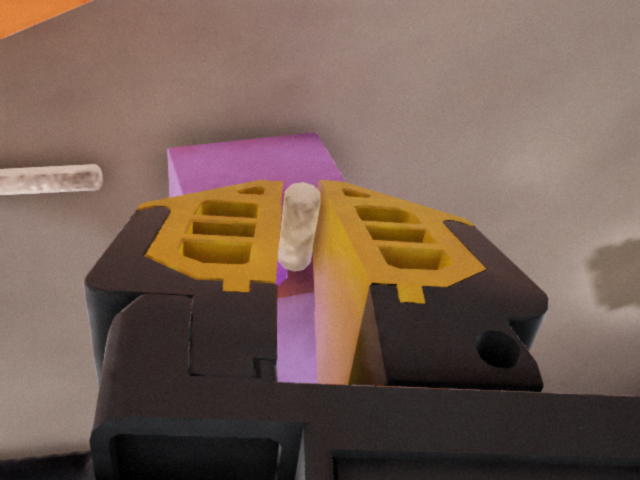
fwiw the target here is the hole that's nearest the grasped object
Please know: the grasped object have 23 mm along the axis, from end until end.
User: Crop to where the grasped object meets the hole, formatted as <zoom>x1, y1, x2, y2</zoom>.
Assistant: <zoom>210, 120, 420, 330</zoom>
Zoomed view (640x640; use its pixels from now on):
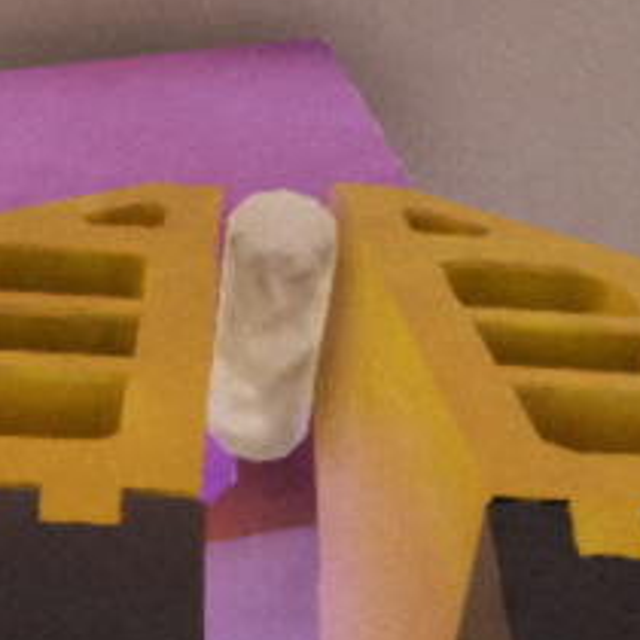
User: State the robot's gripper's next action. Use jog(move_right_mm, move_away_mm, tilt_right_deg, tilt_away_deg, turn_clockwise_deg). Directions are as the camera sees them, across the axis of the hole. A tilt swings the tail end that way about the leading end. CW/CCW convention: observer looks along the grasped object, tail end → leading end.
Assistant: jog(-7.3, 0.5, -1, 8, 0)
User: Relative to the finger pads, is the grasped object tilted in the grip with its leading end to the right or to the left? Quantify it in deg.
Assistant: 0 degrees
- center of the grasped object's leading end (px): (255, 429)
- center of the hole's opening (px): (159, 458)
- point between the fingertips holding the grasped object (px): (273, 266)
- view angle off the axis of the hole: 46 degrees
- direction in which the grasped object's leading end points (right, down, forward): [-0.11, 0.65, 0.75]
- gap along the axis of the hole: 4 mm
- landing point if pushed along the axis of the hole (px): (251, 470)
